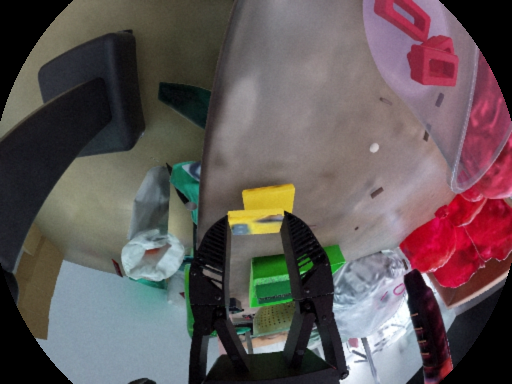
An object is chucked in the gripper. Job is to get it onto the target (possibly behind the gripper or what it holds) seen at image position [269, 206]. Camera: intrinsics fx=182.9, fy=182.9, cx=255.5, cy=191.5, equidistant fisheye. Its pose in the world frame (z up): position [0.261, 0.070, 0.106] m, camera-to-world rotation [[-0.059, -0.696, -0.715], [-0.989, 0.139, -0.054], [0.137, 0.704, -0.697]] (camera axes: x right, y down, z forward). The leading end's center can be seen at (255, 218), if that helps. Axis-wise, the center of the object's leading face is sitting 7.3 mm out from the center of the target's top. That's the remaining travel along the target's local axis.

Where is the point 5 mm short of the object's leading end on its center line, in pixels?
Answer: (255, 224)
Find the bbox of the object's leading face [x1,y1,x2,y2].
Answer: [227, 207, 283, 228]
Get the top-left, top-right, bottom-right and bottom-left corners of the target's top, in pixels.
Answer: (242, 196), (295, 188), (292, 214), (246, 221)
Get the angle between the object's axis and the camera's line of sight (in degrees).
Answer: 64°
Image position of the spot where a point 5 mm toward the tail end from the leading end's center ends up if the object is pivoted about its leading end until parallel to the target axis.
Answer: (256, 224)
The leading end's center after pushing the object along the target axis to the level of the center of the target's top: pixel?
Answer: (254, 211)
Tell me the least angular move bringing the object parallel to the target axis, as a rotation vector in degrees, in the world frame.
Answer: [5, 10, 0]
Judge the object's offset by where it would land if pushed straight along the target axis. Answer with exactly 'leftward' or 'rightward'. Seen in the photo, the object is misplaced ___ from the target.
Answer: leftward
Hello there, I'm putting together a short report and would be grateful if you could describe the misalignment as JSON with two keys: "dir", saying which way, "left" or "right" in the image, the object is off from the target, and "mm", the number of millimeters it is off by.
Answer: {"dir": "left", "mm": 13}
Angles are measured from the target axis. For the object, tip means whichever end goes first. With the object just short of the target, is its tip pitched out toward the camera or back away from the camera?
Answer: Out toward the camera
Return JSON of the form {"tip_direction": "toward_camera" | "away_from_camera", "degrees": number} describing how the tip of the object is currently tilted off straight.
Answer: {"tip_direction": "toward_camera", "degrees": 9}
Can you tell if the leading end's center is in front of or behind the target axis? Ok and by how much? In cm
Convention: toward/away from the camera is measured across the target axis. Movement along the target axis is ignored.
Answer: behind, 0.3 cm
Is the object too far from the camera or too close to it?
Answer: Too far from the camera, by 3 mm.
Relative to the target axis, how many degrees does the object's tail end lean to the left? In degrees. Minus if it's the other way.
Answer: 6
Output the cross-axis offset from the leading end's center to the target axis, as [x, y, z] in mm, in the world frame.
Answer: [3.8, -12.7, 0.0]
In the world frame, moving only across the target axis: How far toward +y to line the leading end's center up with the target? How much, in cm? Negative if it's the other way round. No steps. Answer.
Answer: -1.3
